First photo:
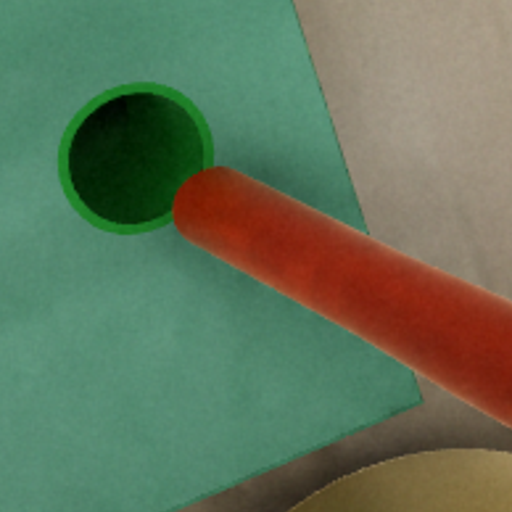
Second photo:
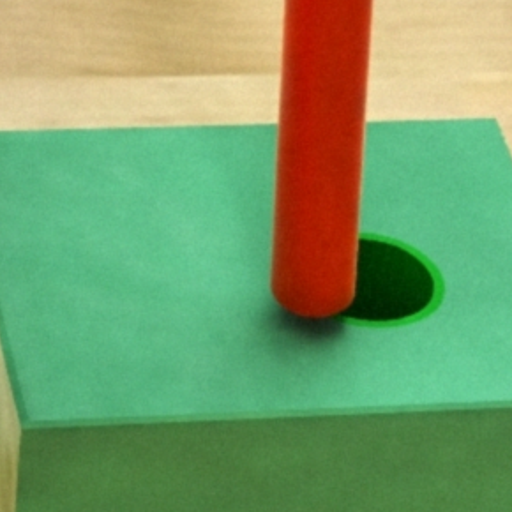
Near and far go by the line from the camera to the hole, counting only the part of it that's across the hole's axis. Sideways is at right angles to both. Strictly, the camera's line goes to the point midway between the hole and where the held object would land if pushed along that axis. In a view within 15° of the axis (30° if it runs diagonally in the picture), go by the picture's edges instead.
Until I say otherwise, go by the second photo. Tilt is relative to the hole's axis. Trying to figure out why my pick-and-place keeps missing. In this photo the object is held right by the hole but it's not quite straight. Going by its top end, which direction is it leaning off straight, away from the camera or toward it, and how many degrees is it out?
Toward the camera, 6°
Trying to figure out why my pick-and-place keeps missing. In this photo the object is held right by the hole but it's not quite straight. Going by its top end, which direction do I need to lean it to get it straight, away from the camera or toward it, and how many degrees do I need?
Away from the camera, 6°
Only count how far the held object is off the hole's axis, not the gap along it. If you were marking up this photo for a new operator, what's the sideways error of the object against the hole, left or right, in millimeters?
Left, 5.7 mm
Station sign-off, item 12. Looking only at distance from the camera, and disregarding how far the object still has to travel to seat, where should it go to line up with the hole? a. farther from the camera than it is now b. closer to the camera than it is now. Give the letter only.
a
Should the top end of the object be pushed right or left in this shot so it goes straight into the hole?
Right.
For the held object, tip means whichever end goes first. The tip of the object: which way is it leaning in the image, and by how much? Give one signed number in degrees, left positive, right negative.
-3°
